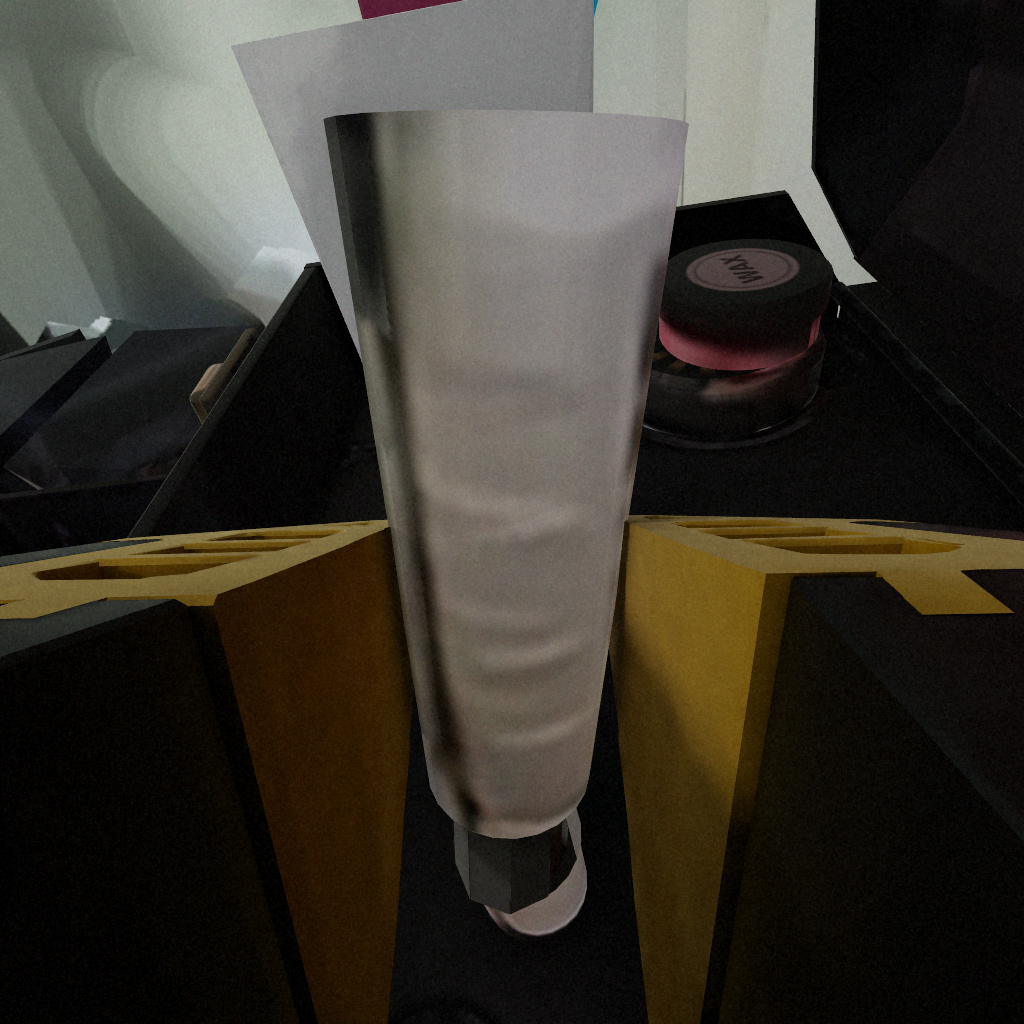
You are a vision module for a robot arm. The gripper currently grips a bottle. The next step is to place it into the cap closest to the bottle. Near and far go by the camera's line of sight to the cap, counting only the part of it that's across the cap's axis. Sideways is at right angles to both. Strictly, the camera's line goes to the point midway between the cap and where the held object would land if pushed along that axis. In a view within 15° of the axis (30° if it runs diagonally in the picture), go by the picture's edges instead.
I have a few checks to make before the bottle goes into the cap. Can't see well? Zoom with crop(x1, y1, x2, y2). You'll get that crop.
crop(190, 454, 760, 1024)
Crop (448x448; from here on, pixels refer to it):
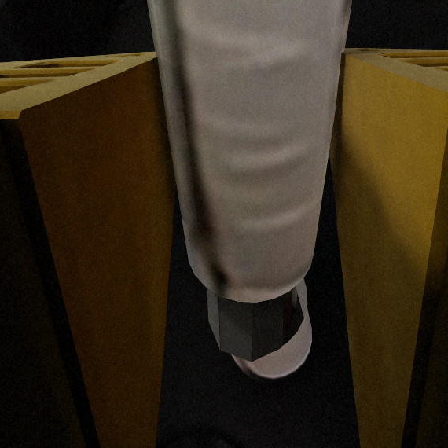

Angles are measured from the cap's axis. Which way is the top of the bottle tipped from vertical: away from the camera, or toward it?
away

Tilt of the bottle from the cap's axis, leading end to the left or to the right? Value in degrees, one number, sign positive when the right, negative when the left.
-13

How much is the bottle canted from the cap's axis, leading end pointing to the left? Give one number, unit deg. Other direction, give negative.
13

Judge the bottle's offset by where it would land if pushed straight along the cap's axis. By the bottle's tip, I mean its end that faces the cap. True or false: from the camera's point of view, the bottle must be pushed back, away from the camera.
True

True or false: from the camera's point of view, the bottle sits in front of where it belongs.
True

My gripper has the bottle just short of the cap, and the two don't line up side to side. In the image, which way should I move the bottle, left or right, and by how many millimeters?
Right, 3.1 mm

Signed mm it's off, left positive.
3.1 mm

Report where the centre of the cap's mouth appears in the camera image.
(256, 298)

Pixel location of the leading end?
(249, 320)

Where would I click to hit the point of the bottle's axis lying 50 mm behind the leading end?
(250, 131)

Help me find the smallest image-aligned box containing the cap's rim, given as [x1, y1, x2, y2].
[217, 258, 297, 342]

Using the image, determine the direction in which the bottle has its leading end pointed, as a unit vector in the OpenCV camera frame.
[0.00, 0.88, 0.47]

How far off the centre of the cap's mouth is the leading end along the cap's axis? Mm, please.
6.5 mm

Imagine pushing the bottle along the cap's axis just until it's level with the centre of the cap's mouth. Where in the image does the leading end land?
(254, 331)
